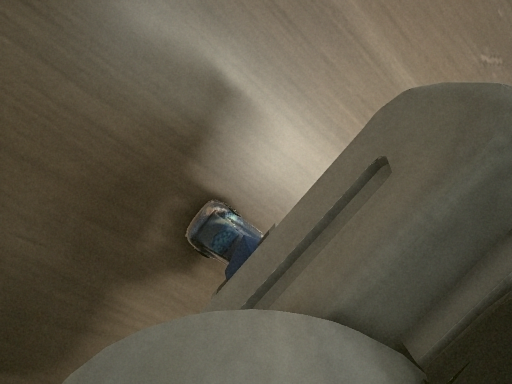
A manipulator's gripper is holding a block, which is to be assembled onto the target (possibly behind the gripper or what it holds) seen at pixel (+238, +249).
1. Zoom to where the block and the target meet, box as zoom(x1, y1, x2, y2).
zoom(200, 210, 300, 310)
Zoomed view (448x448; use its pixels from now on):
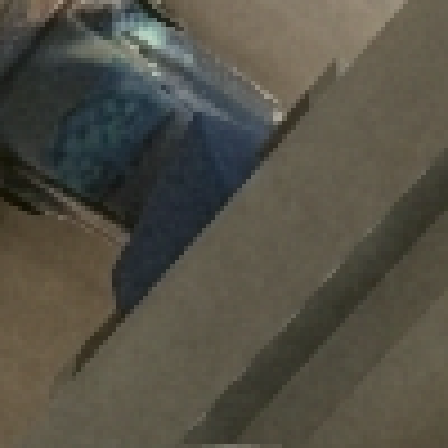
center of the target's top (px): [174, 177]
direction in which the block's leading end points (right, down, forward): [-0.19, -0.33, 0.92]
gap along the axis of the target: 12 mm
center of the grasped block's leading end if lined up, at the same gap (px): [199, 216]
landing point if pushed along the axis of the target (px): [212, 184]
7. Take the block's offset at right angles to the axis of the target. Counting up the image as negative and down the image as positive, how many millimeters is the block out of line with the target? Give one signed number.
+2 mm
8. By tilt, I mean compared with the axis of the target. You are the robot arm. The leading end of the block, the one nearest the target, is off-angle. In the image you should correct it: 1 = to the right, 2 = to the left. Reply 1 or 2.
2
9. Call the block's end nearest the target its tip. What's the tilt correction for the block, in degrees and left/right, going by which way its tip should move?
7° left
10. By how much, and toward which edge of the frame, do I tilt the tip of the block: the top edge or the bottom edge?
5° toward the bottom edge
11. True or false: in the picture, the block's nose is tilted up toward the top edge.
True
